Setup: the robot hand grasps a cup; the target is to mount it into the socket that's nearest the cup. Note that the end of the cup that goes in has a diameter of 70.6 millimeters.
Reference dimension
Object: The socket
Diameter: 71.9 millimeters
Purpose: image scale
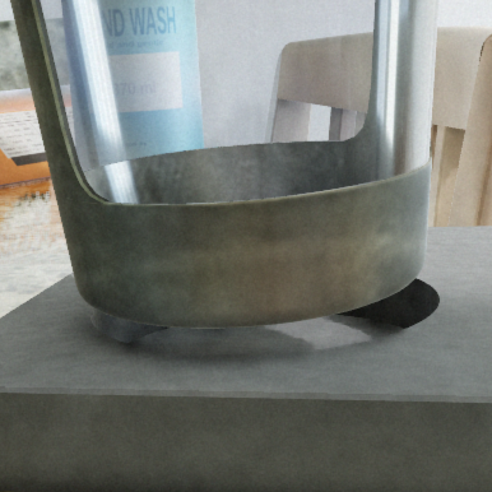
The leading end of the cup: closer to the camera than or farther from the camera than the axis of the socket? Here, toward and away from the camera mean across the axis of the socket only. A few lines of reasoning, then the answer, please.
Bottom at (251, 278), socket at (264, 300)
Gap along the axis ≈ 6.5 mm
Pushed straight in, it lands at (253, 309)
Its miss has a component of 8.7 px closer to the camera
Scale that way ≈ 1.27 px/mm
Offset = 8.7 / 1.27 = 6.9 mm
Answer: closer
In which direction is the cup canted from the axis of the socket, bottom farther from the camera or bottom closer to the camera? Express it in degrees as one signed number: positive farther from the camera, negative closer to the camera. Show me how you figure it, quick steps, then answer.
If it were straight, the cup would be seen about 76° from end-on
It's seen about 75° from end-on
Its upper end leans 76 - 75 = 1° closer to the camera, so its bottom points farther from the camera
Answer: 1
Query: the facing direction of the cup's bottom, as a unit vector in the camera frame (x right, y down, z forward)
[0.08, 0.95, 0.29]
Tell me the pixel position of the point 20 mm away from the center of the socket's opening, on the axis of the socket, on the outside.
(259, 205)
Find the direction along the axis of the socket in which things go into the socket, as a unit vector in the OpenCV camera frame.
[0.06, 0.96, 0.26]
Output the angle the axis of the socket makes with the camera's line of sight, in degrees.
75°
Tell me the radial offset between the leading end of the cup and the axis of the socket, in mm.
7.2 mm
